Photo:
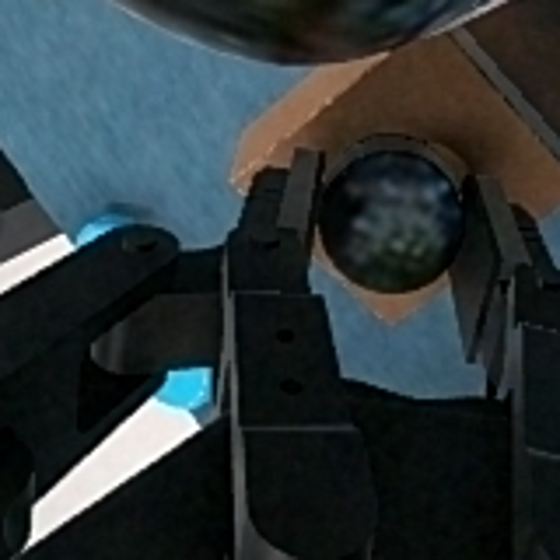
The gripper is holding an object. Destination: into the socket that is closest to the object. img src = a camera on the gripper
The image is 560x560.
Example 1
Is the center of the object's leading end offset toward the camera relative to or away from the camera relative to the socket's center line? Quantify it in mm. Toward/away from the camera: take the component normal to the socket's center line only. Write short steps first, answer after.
Leading end at [388, 199], socket at [405, 206]
Gap along the axis ≈ 5.5 mm
Pushed straight in, it lands at [387, 187]
Its miss has a component of 21.2 px toward the camera
Scale that way ≈ 3.81 px/mm
Offset = 21.2 / 3.81 = 5.6 mm
Answer: toward, 5.6 mm

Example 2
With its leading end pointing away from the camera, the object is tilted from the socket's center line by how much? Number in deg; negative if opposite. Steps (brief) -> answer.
Leading end at [388, 199]
20 mm back along its center line: [392, 228]
If it were straight, that would be at [393, 252]
The difference has a component of 22.2 px toward the camera
At about 4.29 px/mm, that's 22.2 / 4.29 = 5.2 mm
Its rear end leans asin(5.2 / 20) = 15° that way, so its leading end points away from the camera
Answer: +15

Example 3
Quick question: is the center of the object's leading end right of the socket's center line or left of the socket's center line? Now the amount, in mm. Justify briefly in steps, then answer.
Leading end at [388, 199], socket at [405, 206]
Gap along the axis ≈ 5.5 mm
Pushed straight in, it lands at [387, 187]
Its miss has a component of 15.8 px left
Scale that way ≈ 4.43 px/mm
Offset = 15.8 / 4.43 = 3.6 mm
Answer: left, 3.6 mm
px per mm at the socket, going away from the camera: 3.8
